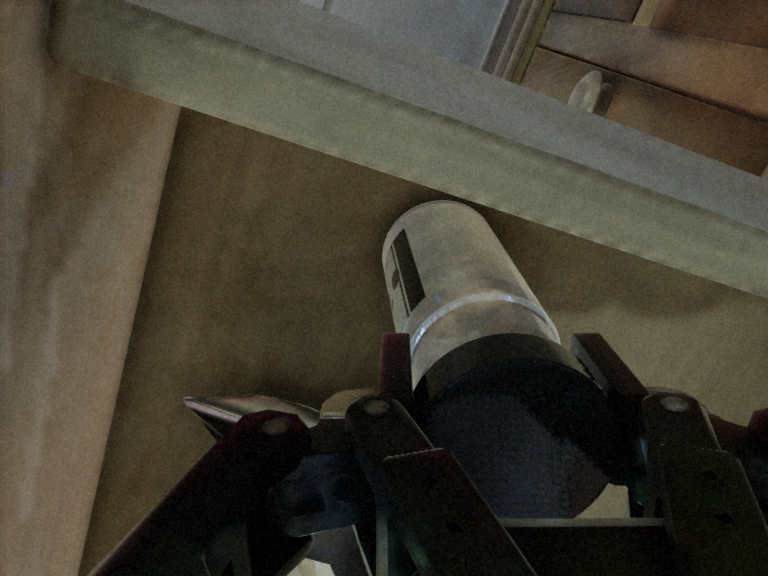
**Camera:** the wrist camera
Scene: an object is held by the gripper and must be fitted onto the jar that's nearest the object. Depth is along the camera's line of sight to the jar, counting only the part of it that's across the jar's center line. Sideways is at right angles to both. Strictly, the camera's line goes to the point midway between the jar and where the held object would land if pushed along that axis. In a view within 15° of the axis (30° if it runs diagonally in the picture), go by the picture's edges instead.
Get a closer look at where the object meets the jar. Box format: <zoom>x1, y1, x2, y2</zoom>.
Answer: <zoom>310, 220, 640, 550</zoom>
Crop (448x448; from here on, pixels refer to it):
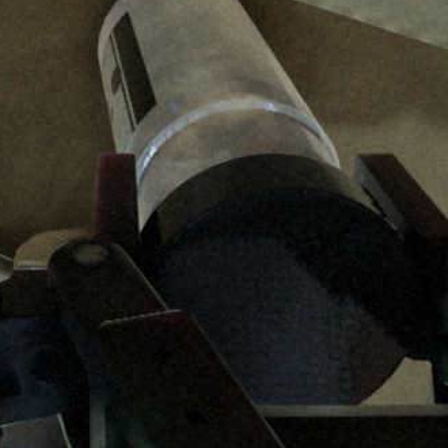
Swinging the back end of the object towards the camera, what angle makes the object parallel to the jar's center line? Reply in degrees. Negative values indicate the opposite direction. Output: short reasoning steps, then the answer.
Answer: Leading end at (262, 274)
10 mm back along its center line: (275, 309)
If it were straight, that would be at (277, 314)
The difference has a component of 5.3 px closer to the camera
At about 4.9 px/mm, that's 5.3 / 4.9 = 1.1 mm
Its back end leans asin(1.1 / 10) = 6° that way, so its leading end points farther from the camera
So: -6
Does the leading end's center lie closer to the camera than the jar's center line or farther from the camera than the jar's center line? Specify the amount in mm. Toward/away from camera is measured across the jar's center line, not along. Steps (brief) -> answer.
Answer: Leading end at (262, 274), jar at (251, 234)
Gap along the axis ≈ 15.0 mm
Pushed straight on, it lands at (242, 222)
Its miss has a component of 14.1 px closer to the camera
Scale that way ≈ 4.42 px/mm
Offset = 14.1 / 4.42 = 3.2 mm
So: 3.2 mm closer
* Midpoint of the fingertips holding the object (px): (237, 195)
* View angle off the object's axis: 35°
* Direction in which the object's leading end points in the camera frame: [-0.03, -0.35, 0.94]
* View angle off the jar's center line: 38°
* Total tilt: 6°
